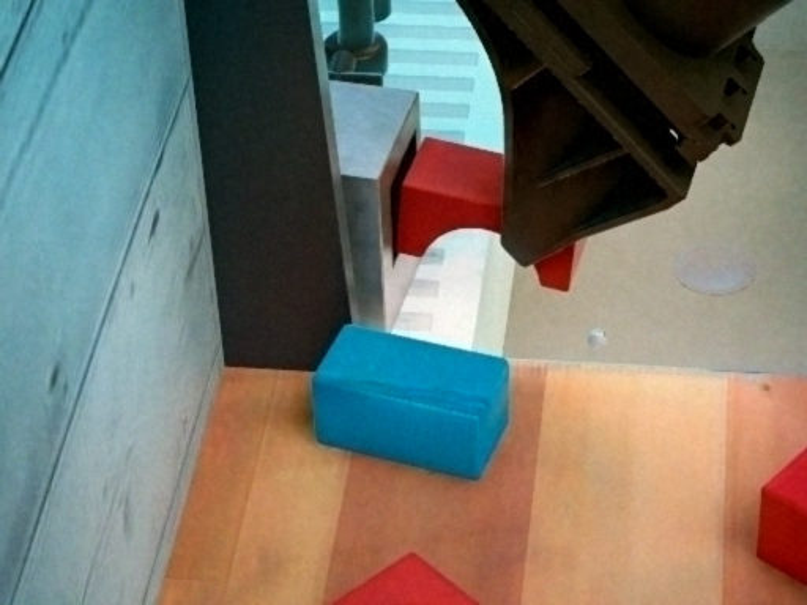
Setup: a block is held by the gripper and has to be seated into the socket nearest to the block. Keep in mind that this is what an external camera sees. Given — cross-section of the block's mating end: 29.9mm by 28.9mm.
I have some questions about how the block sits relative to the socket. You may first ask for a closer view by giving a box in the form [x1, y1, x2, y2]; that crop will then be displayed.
[330, 100, 550, 320]
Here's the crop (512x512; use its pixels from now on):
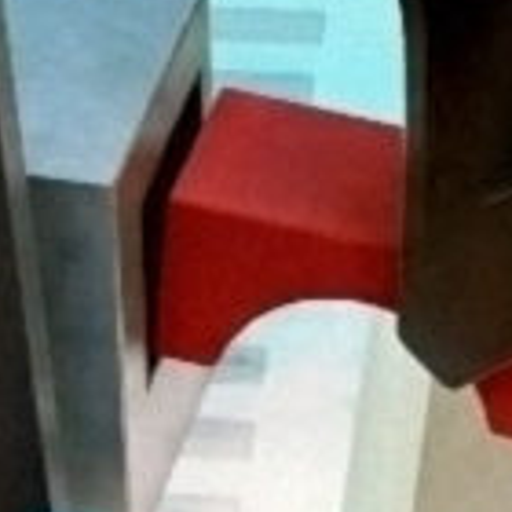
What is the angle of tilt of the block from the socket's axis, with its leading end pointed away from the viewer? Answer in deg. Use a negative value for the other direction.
-3
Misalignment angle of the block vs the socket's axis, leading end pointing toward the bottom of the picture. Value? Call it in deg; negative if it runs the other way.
-5
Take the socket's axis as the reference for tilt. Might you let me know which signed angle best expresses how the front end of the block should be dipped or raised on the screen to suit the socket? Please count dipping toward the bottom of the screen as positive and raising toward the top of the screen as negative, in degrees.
+5°
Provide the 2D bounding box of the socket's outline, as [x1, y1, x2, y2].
[141, 79, 205, 379]
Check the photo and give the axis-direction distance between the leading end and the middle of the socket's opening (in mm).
2.0 mm
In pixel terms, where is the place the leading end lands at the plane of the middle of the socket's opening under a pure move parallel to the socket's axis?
(173, 217)
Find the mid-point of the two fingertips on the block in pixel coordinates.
(447, 299)
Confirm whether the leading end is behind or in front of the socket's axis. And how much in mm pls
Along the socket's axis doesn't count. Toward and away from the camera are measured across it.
Hard to tell from this view: probably between 9.0 mm in front and 1.0 mm behind. A closer look or another angle would help.
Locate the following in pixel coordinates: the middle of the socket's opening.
(173, 229)
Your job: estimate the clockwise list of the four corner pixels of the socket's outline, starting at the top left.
(198, 79), (205, 250), (148, 379), (141, 207)
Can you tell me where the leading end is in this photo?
(187, 219)
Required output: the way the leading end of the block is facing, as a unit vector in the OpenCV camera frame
[-0.96, -0.22, 0.16]
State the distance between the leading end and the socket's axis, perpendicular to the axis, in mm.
2.0 mm
